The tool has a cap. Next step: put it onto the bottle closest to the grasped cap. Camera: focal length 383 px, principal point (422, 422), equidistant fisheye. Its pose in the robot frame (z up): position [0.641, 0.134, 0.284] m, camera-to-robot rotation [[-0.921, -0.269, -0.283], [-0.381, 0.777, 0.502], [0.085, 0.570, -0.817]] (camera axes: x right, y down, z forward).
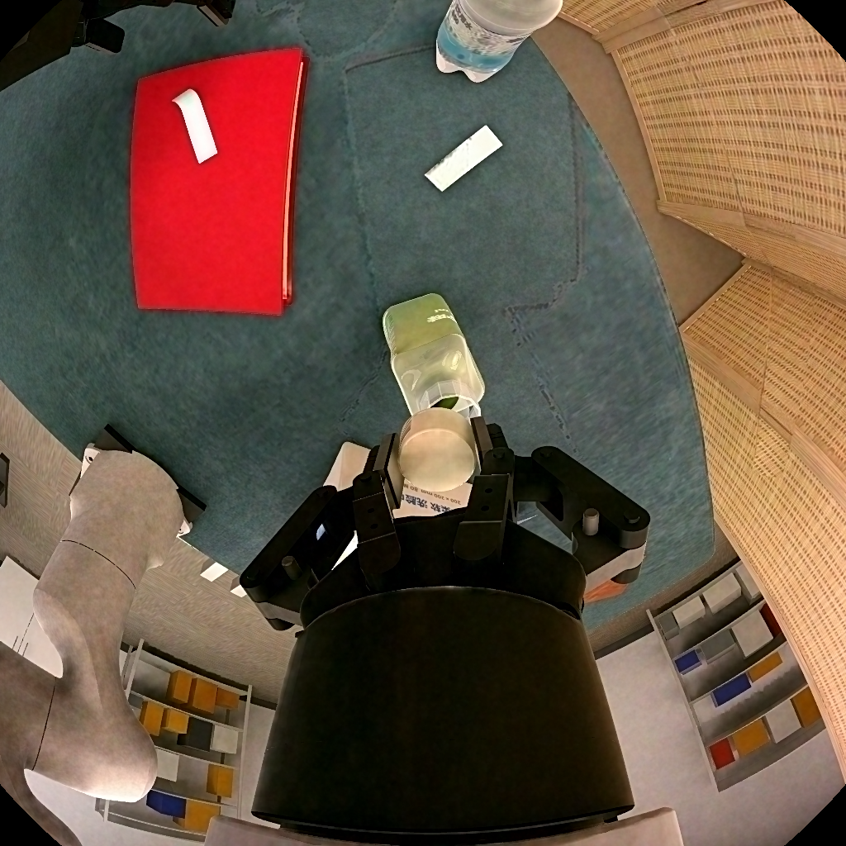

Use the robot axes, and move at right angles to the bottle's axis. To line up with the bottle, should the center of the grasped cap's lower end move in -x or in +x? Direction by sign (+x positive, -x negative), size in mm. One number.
-8

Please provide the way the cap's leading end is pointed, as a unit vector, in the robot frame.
[-0.15, 0.04, -0.99]

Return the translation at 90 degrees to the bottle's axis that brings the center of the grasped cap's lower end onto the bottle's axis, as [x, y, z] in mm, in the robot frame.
[-7.8, -6.3, 0.0]

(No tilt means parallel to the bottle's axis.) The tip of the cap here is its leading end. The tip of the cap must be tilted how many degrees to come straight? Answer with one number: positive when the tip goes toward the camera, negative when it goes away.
+7°

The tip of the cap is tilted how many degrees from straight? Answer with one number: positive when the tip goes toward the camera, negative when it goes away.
-7°

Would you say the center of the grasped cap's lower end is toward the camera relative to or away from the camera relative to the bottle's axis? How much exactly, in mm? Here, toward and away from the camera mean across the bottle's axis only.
1 mm away

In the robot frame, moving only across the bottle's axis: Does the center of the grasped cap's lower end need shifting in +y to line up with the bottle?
No

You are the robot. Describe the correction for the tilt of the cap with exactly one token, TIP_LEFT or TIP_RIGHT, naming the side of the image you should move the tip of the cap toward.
TIP_LEFT

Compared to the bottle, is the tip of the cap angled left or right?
Right.

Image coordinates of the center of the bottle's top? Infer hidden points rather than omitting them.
(452, 420)

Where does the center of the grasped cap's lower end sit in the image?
(437, 440)

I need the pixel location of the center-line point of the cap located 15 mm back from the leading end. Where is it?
(437, 456)

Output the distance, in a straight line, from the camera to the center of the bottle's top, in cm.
20.9 cm

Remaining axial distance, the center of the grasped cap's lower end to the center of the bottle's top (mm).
14 mm

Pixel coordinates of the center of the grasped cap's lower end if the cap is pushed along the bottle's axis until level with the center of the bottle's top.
(434, 425)

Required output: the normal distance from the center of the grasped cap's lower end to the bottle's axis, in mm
10
